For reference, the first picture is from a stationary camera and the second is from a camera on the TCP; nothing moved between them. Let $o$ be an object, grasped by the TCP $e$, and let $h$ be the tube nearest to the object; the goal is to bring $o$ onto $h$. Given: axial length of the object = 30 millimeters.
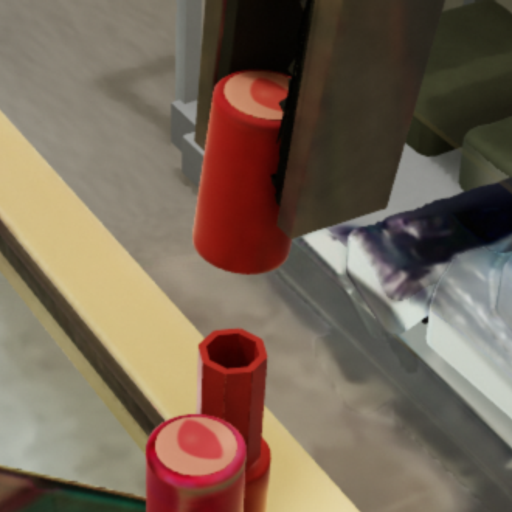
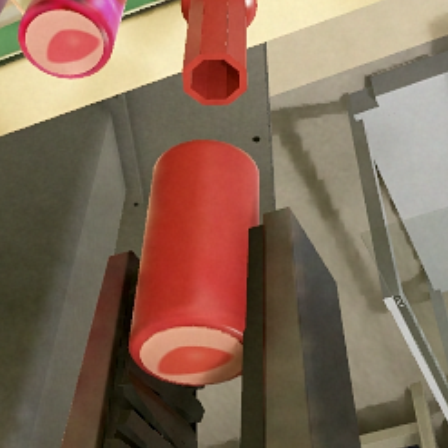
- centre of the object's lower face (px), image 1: [240, 244]
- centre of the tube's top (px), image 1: [233, 350]
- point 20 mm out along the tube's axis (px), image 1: [236, 265]
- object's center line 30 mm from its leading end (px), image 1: [267, 95]
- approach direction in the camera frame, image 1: [-0.04, 0.73, 0.68]
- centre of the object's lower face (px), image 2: [206, 174]
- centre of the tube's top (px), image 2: [214, 80]
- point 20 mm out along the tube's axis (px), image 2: [210, 151]
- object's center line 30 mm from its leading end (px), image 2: [194, 355]
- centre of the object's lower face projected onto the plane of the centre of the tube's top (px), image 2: [212, 82]
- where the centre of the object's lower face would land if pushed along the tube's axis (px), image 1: [235, 352]
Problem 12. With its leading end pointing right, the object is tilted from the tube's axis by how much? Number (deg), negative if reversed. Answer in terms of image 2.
0
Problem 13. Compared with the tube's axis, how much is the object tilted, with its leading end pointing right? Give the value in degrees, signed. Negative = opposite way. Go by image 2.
0
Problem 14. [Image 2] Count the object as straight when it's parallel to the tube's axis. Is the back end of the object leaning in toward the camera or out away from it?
away
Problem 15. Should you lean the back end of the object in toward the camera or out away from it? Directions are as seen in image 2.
toward
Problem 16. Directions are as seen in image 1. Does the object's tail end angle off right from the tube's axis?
yes
